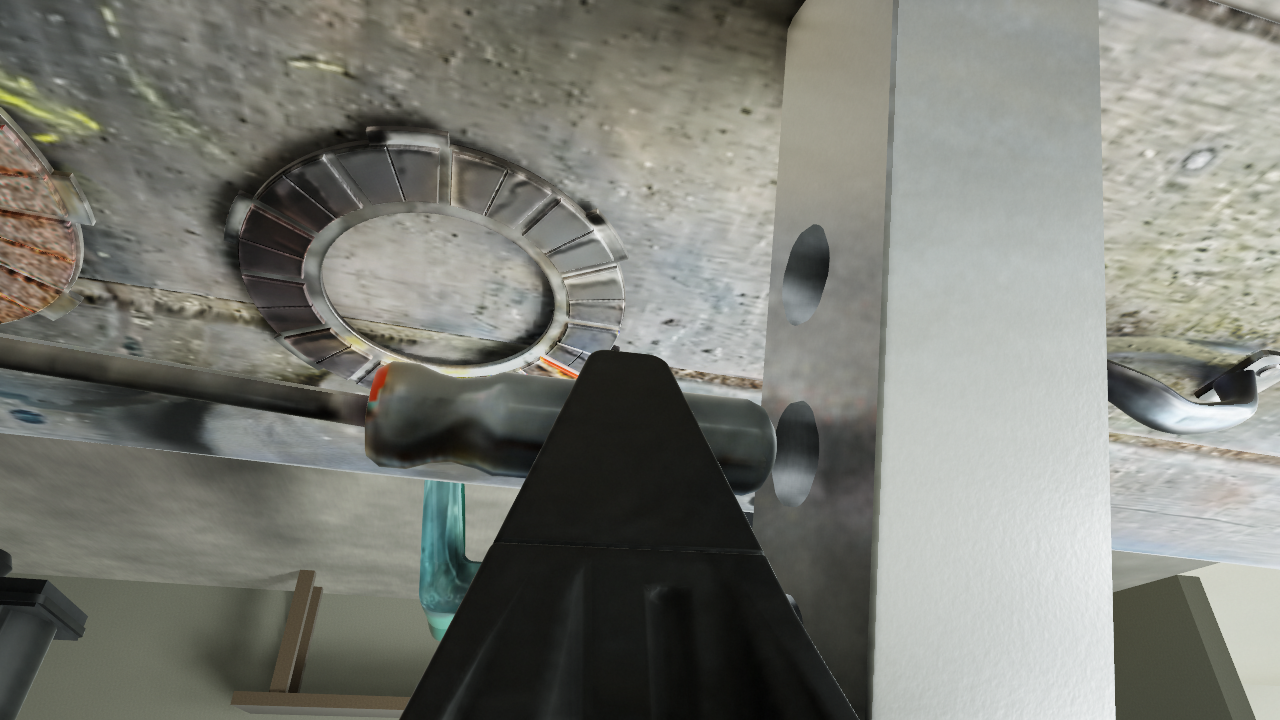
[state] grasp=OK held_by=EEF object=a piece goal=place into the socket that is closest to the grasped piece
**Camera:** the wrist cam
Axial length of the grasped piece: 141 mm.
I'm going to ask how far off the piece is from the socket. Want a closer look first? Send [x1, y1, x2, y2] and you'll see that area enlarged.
[420, 150, 960, 690]
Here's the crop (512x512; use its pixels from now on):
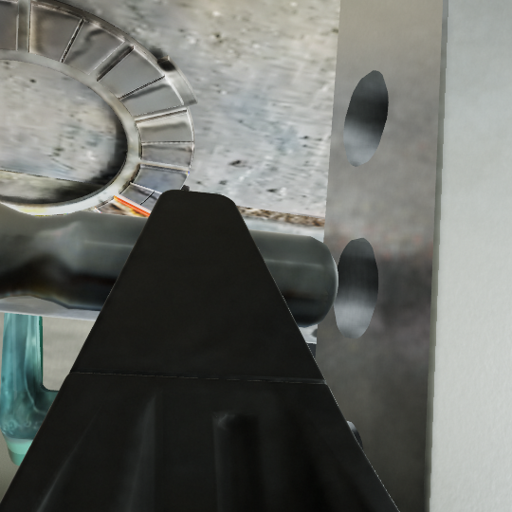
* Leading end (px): [327, 285]
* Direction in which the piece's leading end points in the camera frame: [0.97, 0.14, 0.20]
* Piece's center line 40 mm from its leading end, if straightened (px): [75, 254]
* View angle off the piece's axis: 67.8°
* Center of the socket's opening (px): [354, 287]
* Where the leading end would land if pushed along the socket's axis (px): [343, 287]
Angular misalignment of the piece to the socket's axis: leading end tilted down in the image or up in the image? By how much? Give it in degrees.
Down, 0.1°
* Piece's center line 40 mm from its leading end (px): [75, 253]
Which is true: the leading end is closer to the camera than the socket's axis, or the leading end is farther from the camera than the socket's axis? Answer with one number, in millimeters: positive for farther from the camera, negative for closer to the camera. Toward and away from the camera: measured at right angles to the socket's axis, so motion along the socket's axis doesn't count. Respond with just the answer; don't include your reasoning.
3.8
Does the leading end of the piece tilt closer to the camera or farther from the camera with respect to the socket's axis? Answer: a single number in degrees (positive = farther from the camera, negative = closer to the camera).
-1.5
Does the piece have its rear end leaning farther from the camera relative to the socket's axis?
Yes
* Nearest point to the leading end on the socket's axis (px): [337, 285]
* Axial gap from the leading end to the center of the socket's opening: 2.7 mm
